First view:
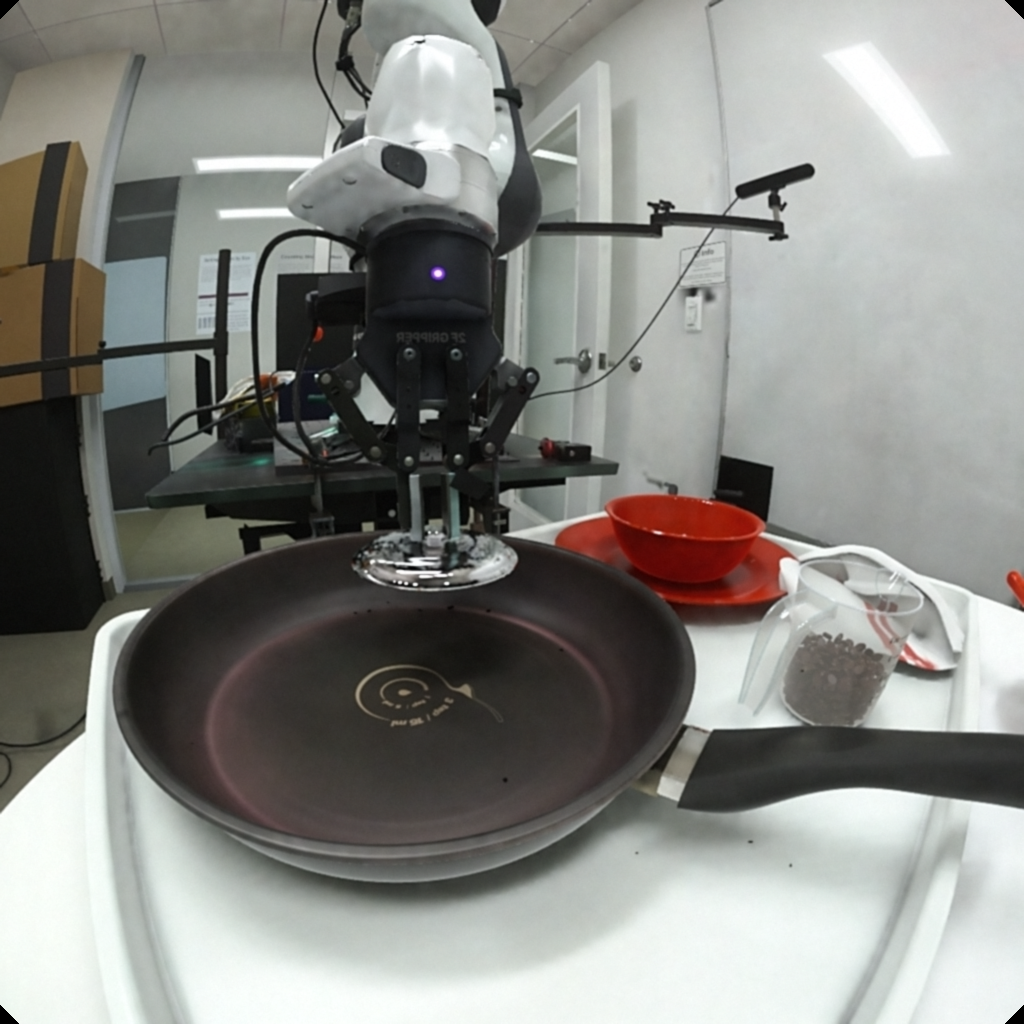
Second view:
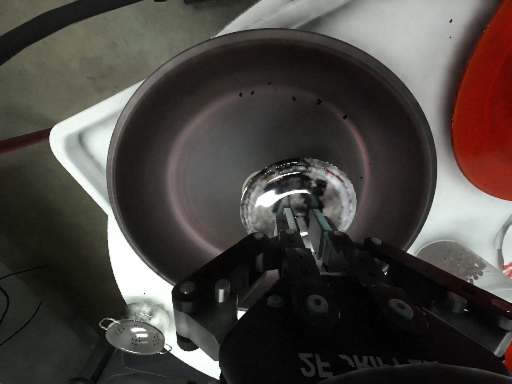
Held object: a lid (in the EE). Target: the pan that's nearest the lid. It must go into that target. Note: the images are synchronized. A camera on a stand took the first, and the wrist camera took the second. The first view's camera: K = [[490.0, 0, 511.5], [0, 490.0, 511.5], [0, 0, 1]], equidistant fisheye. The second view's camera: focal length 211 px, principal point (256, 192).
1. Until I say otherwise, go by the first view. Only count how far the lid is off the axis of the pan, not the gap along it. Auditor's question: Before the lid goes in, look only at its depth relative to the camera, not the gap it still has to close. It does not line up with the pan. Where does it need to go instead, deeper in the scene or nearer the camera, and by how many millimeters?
Nearer the camera, 29.4 mm
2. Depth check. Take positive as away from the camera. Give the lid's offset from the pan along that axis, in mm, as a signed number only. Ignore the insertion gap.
+29.4
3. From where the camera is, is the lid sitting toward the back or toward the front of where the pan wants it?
back
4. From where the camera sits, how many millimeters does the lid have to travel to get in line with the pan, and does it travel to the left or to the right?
21.4 mm, to the left
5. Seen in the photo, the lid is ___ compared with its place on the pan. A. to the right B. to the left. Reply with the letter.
A
